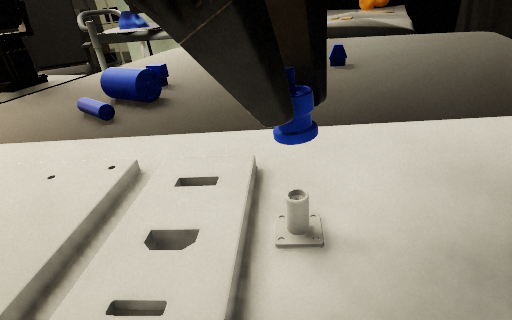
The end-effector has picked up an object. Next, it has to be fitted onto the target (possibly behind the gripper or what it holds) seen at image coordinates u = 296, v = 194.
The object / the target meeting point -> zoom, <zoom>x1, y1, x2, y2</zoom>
<zoom>190, 30, 400, 240</zoom>
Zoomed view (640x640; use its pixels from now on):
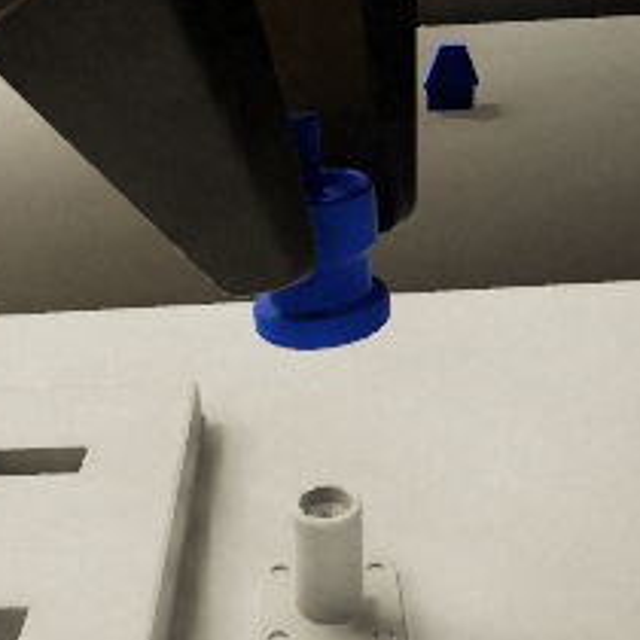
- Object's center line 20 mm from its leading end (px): [300, 137]
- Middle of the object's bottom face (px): [322, 323]

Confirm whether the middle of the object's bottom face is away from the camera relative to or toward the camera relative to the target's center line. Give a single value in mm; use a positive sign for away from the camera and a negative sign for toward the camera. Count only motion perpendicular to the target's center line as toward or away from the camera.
2.6

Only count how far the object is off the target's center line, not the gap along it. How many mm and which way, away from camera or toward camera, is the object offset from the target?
2.6 mm away from the camera.
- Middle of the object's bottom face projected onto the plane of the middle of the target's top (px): [328, 489]
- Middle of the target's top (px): [325, 502]
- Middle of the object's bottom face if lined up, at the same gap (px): [319, 333]

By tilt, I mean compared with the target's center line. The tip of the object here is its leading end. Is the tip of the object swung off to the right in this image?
Yes.

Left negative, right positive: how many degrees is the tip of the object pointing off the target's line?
4°
